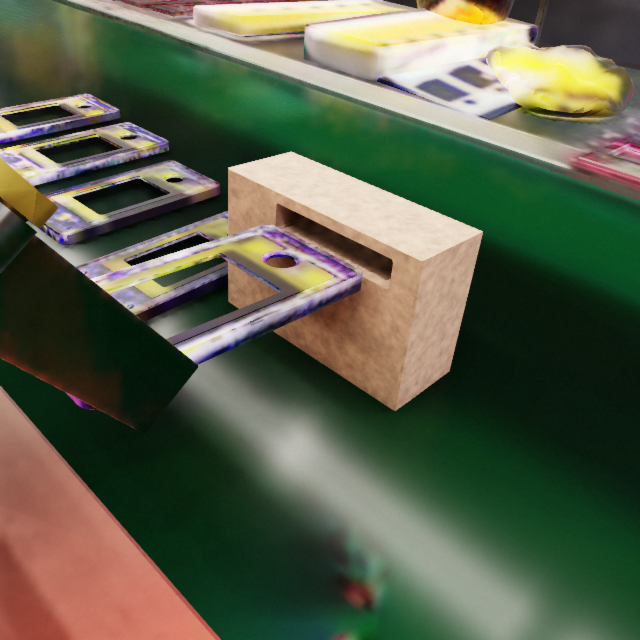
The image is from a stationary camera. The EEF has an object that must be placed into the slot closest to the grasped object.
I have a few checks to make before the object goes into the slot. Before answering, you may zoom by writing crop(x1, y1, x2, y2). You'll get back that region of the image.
crop(120, 70, 470, 420)
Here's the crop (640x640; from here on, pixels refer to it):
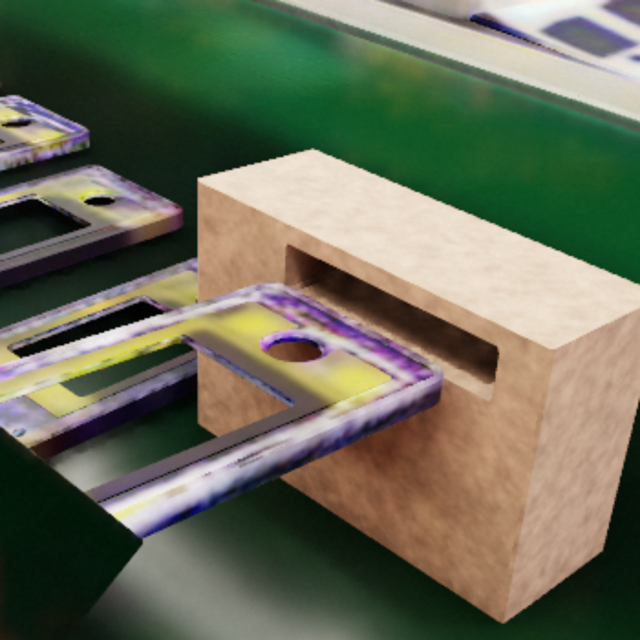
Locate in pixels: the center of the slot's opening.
(383, 318)
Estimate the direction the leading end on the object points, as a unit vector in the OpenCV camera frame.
[0.72, -0.33, 0.61]
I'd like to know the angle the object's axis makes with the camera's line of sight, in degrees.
50°
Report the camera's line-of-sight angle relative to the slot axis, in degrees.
48°
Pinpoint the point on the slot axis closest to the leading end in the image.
(377, 320)
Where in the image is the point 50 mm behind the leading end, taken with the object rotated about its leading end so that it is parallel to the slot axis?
(159, 416)
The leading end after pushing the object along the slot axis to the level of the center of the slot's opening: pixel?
(363, 333)
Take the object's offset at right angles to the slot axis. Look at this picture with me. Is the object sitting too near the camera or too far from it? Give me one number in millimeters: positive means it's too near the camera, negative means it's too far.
-7 mm
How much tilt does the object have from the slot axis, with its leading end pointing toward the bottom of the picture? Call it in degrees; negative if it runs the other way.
1
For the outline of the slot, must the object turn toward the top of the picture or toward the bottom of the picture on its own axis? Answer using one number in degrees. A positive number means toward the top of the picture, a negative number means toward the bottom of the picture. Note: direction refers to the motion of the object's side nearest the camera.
-1
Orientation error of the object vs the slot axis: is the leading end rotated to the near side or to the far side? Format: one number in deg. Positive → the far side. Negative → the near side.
-1
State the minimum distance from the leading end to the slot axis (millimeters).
7 mm
